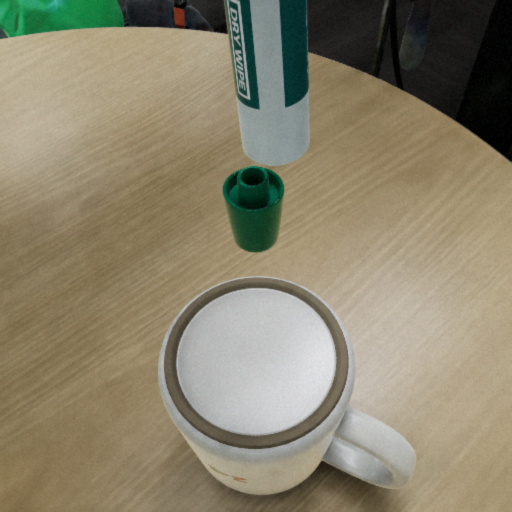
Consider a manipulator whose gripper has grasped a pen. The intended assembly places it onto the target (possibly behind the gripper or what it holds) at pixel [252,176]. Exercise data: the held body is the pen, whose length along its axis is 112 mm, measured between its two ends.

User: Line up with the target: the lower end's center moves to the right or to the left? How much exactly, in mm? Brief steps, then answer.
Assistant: Lower end at [275, 143], target at [252, 176]
Gap along the axis ≈ 14.4 mm
Pushed straight on, it lands at [276, 180]
Its miss has a component of 23.3 px to the right
Scale that way ≈ 3.39 px/mm
Offset = 23.3 / 3.39 = 6.9 mm
Final answer: 6.9 mm left

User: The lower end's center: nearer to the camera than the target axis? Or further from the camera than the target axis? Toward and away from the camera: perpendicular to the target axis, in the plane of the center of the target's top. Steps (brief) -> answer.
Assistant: Lower end at [275, 143], target at [252, 176]
Gap along the axis ≈ 14.4 mm
Pushed straight on, it lands at [276, 180]
Its miss has a component of 5.3 px nearer to the camera
Scale that way ≈ 2.47 px/mm
Offset = 5.3 / 2.47 = 2.1 mm
Final answer: Nearer

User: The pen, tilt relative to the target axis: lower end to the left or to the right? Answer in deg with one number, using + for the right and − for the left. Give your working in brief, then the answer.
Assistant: Lower end at [275, 143]
30 mm back along its center line: [268, 40]
If it were straight, that would be at [275, 42]
The difference has a component of 7.0 px to the left
At about 4.45 px/mm, that's 7.0 / 4.45 = 1.6 mm
Its tail end leans asin(1.6 / 30) = 3° that way, so its lower end points to the right
Final answer: 3

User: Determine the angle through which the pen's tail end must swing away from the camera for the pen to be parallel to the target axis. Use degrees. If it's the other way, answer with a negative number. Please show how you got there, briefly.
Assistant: If it were straight, the pen would be seen about 48° from end-on
It's seen about 49° from end-on
Its tail end leans 49 - 48 = 1° further from the camera, so its lower end points nearer to the camera
Final answer: -1

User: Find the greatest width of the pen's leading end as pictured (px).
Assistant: 67

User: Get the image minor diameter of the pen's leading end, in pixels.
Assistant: 45

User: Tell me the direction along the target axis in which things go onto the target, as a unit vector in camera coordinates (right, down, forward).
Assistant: [0.04, 0.58, 0.81]

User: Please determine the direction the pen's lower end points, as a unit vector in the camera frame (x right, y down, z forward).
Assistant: [0.09, 0.60, 0.79]

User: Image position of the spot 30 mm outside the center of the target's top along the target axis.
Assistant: [247, 91]

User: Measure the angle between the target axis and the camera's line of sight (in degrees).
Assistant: 44

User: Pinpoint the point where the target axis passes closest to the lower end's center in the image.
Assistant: [250, 139]
